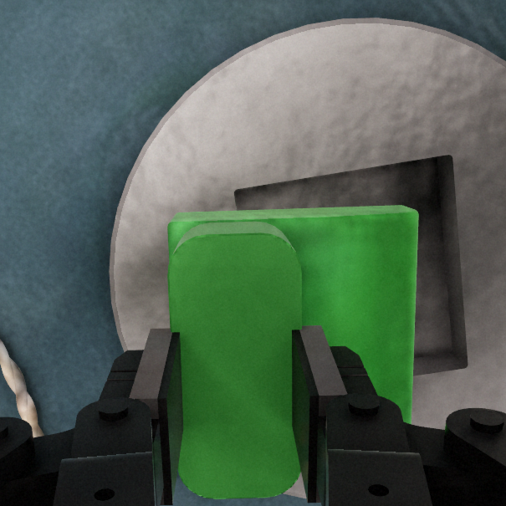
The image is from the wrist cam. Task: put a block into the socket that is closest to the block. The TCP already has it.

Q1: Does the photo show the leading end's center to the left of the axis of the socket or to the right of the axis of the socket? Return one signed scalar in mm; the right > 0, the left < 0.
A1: -22.1
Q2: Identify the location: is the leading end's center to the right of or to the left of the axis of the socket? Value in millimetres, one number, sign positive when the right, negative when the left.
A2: -22.1
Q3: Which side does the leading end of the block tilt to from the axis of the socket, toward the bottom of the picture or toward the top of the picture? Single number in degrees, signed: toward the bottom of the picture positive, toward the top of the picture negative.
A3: 1
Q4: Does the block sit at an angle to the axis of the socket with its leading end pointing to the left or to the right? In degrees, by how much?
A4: 0°
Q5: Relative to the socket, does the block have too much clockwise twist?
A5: Yes.
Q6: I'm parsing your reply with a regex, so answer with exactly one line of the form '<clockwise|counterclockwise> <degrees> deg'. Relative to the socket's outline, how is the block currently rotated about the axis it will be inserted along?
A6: clockwise 7 deg
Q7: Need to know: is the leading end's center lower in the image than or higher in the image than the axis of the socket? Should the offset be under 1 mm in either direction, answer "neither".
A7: lower
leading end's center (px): (290, 323)
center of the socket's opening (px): (354, 281)
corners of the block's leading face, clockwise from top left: (174, 211), (404, 204), (398, 426), (185, 432)
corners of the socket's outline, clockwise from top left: (233, 189), (452, 154), (468, 368), (265, 398)
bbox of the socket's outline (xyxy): [233, 154, 468, 398]
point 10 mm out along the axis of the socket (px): (360, 288)
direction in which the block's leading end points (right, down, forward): [0.00, -0.24, 0.97]
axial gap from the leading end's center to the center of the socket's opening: 24.2 mm
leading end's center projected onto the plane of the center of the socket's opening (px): (284, 303)
